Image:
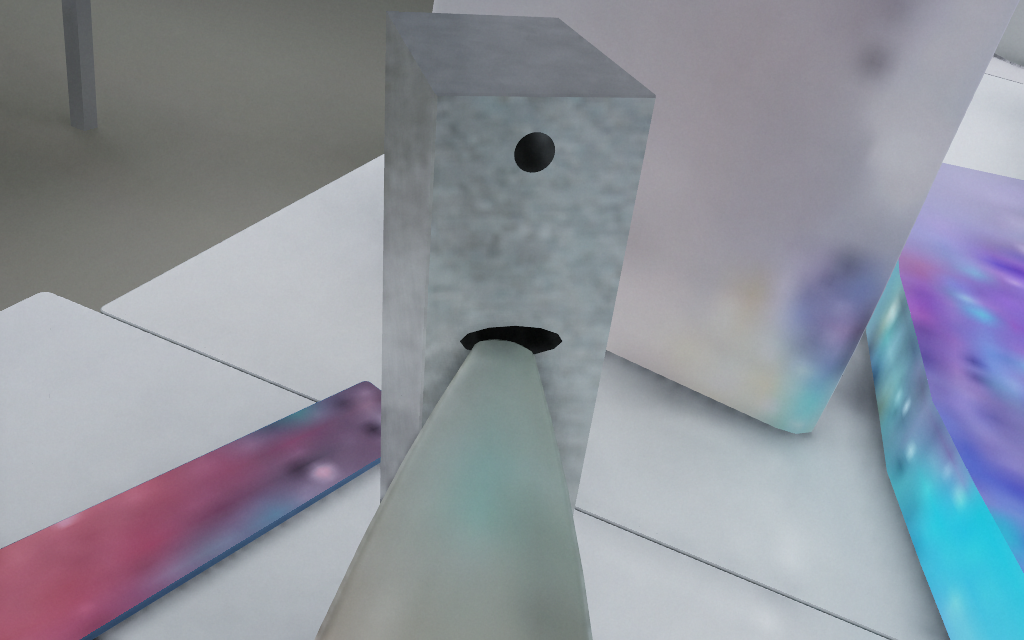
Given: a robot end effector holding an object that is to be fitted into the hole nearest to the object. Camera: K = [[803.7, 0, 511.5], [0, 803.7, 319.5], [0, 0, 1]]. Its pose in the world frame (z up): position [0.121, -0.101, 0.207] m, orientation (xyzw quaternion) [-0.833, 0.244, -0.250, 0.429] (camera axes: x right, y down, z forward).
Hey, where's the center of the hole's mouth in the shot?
[512, 341]
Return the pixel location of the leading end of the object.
[505, 345]
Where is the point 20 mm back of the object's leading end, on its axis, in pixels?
[488, 458]
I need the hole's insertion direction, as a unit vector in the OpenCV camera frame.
[-0.27, -0.55, 0.79]
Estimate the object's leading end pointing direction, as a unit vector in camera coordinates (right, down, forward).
[0.08, -0.51, 0.85]
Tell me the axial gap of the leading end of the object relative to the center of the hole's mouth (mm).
3.6
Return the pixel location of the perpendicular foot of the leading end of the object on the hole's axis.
[520, 358]
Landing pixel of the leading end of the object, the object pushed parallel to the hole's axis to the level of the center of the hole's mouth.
[497, 328]
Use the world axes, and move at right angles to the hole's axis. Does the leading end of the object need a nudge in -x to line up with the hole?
no
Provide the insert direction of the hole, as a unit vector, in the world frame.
[0.40, 0.92, 0.00]
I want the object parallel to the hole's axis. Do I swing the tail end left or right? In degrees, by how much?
17 degrees right
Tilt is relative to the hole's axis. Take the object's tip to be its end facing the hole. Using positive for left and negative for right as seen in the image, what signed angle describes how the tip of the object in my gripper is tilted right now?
-17°
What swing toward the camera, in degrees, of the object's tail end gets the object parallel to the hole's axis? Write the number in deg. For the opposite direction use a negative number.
-10
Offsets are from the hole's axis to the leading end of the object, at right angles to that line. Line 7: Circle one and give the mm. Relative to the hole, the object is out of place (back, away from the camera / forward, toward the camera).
Forward, toward the camera, 2.8 mm
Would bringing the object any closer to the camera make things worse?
Yes
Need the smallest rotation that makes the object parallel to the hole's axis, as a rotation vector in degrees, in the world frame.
[-1, 0, 20]
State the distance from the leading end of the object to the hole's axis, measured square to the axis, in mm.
2.9
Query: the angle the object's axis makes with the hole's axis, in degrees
20
